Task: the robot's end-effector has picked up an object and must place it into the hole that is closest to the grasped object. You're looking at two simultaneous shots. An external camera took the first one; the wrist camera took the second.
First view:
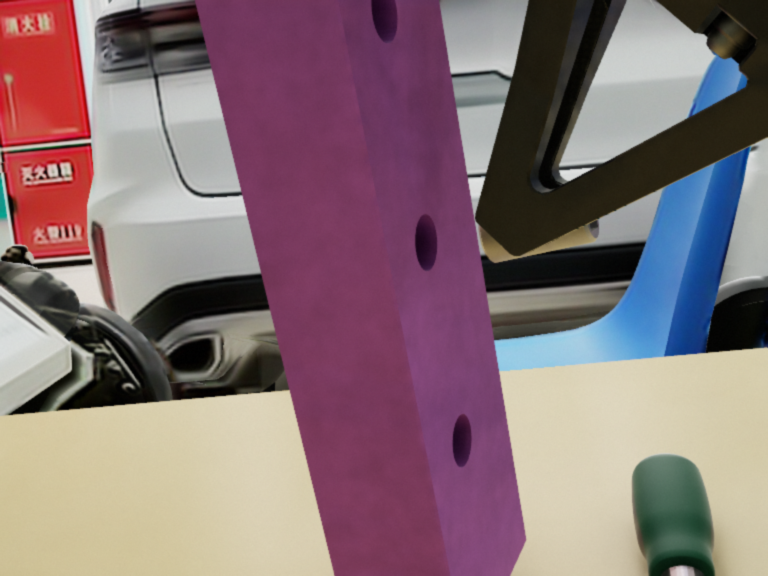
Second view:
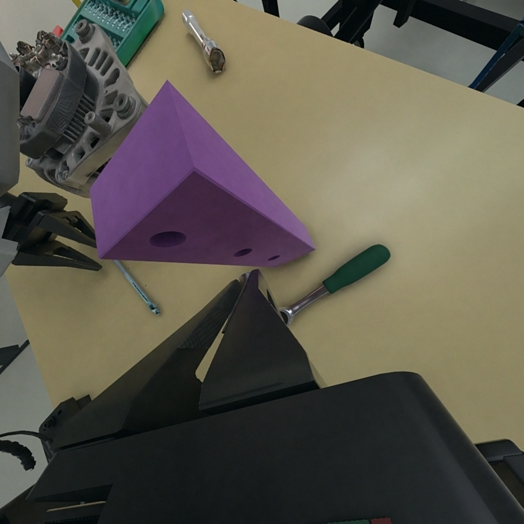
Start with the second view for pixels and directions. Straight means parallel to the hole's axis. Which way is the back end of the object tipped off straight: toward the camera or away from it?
The back end is tipped toward the camera.
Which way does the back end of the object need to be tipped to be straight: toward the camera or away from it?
The back end needs to be tipped away from the camera.
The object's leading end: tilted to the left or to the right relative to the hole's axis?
right
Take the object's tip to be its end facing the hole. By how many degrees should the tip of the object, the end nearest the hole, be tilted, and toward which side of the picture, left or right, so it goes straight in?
2° to the left
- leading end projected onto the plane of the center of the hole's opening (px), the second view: [239, 253]
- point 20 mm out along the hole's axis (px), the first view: [508, 239]
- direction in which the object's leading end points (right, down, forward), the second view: [-0.29, -0.87, 0.38]
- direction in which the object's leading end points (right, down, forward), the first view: [-0.88, 0.18, 0.44]
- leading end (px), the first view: [488, 237]
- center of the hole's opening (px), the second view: [243, 252]
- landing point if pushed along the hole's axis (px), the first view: [422, 239]
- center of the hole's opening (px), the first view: [426, 242]
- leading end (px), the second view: [247, 275]
